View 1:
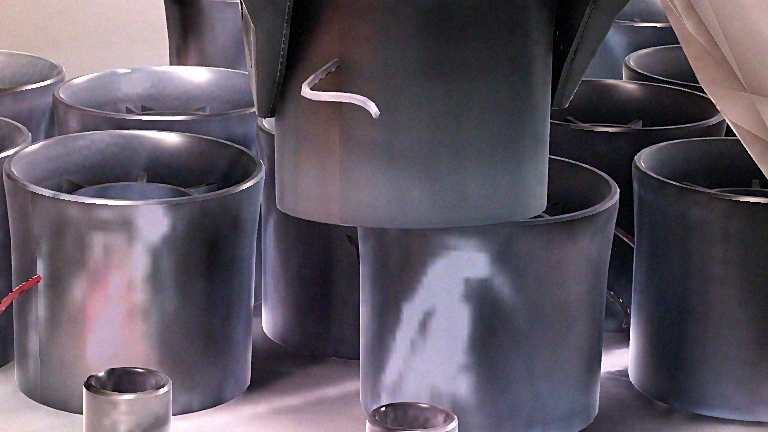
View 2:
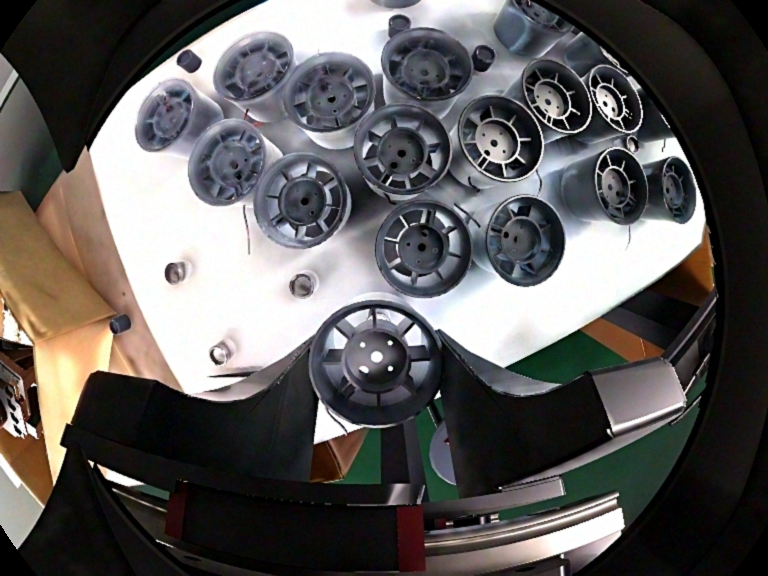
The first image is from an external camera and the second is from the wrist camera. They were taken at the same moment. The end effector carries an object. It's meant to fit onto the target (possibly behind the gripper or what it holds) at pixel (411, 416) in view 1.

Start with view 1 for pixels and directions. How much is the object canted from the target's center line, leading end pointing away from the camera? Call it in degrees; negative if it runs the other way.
-6
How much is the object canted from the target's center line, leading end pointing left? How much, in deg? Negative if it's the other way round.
-1
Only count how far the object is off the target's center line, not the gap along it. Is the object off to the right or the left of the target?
It's off to the left.
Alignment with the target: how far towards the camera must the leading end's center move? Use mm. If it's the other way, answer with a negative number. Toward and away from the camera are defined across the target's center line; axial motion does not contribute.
5.6
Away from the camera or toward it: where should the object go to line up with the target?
Toward it
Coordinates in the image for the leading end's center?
[411, 204]
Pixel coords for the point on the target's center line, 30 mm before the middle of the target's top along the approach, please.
[416, 269]
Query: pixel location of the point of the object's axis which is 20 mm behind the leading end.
[412, 102]
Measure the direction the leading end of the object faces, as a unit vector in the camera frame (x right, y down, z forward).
[-0.01, 0.98, 0.18]
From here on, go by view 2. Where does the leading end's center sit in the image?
[377, 338]
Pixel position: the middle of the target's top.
[378, 324]
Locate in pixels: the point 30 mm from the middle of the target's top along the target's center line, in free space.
[377, 340]
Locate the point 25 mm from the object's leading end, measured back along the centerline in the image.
[376, 351]
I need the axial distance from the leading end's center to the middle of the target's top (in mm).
41.3
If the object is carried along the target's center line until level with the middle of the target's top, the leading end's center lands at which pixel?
[377, 316]
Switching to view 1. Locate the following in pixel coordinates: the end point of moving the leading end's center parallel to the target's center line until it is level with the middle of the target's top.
[404, 406]
